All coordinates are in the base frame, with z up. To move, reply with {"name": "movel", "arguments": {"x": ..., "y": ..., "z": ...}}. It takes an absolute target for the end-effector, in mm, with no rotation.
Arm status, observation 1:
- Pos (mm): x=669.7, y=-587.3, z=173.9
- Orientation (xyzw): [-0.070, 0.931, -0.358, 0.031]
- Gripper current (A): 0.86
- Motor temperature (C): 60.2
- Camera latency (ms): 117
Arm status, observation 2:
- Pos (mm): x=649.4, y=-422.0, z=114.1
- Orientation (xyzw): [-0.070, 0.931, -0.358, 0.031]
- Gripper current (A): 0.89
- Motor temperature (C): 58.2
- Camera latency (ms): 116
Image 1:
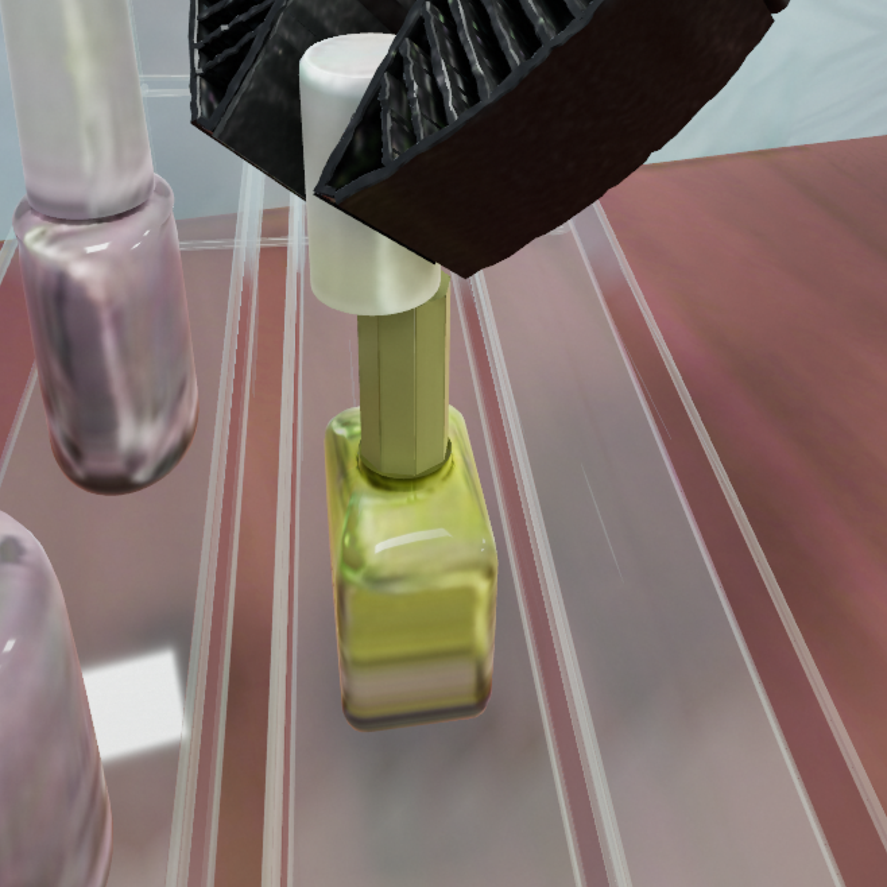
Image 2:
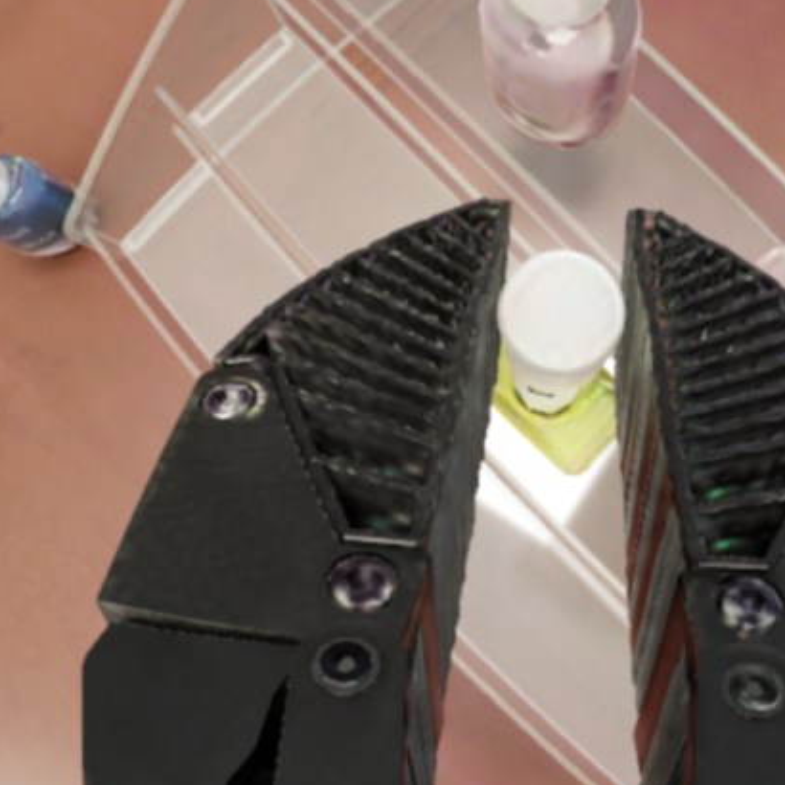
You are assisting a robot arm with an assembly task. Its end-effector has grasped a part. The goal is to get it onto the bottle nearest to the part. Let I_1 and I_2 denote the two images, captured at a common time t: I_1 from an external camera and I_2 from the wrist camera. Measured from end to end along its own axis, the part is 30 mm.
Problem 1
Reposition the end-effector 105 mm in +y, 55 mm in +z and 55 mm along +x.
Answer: {"name": "movel", "arguments": {"x": 704.4, "y": -317.0, "z": 169.1}}
